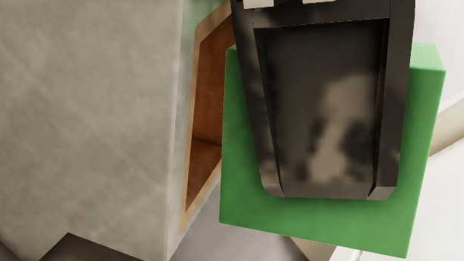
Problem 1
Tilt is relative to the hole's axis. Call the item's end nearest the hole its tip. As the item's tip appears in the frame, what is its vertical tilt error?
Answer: Tip tilted down
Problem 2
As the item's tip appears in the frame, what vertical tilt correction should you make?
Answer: Tip tilted up
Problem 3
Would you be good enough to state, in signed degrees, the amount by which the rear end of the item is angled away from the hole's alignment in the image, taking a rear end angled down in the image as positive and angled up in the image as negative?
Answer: -8°
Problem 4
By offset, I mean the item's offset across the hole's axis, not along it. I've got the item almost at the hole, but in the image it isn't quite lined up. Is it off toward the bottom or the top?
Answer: bottom
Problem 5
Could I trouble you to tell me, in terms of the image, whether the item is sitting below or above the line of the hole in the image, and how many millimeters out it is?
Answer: Below, 2 mm
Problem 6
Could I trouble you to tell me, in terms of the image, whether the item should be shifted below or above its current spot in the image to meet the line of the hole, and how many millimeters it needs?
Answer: Above, 2 mm
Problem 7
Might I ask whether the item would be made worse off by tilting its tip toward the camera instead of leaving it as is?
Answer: No
